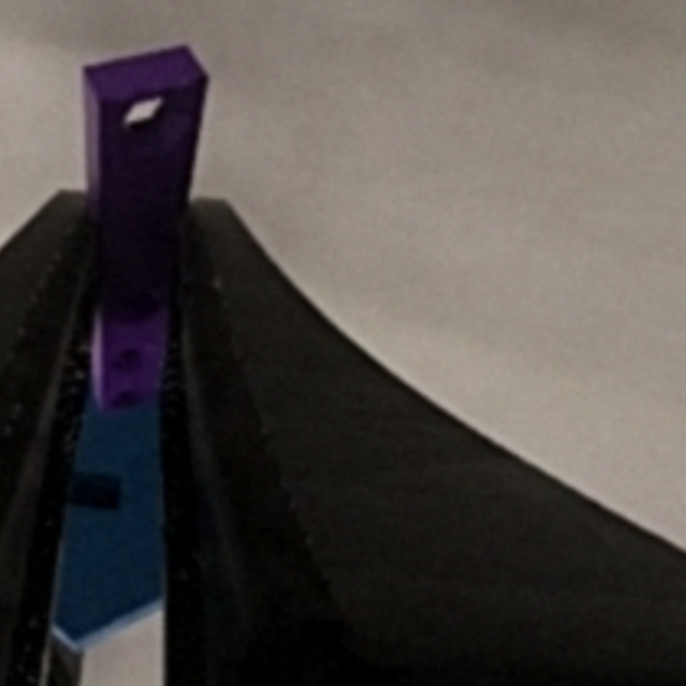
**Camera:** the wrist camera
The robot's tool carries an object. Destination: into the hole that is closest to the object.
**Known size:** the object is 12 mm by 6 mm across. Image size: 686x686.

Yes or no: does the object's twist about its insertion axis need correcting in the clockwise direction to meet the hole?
Yes
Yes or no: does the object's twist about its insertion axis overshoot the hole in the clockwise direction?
No
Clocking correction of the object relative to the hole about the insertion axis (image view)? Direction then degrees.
CW 24 deg
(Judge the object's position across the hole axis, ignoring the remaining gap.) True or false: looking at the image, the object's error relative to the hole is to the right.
True
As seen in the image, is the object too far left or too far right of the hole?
Too far right
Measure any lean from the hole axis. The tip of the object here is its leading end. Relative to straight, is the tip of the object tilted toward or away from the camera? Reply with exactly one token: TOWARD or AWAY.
AWAY
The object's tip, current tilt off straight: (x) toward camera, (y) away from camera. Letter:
y
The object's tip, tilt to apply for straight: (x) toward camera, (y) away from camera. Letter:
x
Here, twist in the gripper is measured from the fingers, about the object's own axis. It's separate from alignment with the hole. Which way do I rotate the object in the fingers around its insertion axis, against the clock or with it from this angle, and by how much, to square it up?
With the clock, 22°
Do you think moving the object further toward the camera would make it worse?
No
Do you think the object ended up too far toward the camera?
No
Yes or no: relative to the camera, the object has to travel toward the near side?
Yes
